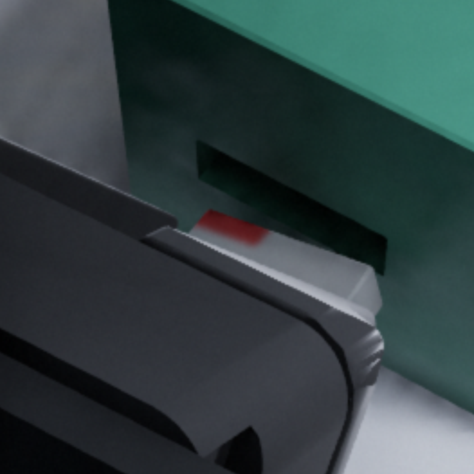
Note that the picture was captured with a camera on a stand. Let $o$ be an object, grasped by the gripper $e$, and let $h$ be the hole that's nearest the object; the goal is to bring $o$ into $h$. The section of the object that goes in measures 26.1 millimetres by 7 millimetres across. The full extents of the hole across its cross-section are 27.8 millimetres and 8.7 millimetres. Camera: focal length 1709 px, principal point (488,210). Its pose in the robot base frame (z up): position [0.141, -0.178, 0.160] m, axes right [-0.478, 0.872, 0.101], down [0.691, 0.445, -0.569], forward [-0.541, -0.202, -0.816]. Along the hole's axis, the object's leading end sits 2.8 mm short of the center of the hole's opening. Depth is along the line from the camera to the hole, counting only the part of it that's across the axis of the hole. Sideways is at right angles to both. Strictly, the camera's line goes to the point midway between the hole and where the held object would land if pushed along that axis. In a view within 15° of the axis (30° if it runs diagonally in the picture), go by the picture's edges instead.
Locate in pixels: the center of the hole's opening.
(290,207)
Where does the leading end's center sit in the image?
(295,254)
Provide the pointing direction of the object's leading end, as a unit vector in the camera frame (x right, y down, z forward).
[0.49, -0.68, 0.55]
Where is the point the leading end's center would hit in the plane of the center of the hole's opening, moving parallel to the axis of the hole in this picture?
(307,238)
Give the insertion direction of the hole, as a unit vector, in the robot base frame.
[-1.00, 0.00, 0.00]
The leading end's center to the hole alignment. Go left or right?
left
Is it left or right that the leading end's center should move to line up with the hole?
left
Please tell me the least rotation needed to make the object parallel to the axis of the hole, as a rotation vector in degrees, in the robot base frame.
[0, 1, 1]
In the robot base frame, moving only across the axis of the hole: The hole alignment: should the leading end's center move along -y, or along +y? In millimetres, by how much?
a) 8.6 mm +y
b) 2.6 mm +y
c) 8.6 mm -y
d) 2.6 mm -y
d
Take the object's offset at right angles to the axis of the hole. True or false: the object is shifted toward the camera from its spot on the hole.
False
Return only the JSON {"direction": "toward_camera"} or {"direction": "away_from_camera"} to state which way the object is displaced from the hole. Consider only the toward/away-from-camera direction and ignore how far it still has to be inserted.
{"direction": "away_from_camera"}
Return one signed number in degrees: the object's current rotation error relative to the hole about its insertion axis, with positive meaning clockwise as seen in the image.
-15.5
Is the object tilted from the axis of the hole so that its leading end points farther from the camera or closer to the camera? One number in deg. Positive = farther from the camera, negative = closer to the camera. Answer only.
0.7
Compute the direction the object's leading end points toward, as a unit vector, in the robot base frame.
[-1.00, 0.01, -0.02]
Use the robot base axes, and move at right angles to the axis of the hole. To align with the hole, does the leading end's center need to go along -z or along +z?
+z
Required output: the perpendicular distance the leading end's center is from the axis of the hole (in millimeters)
5.5 mm
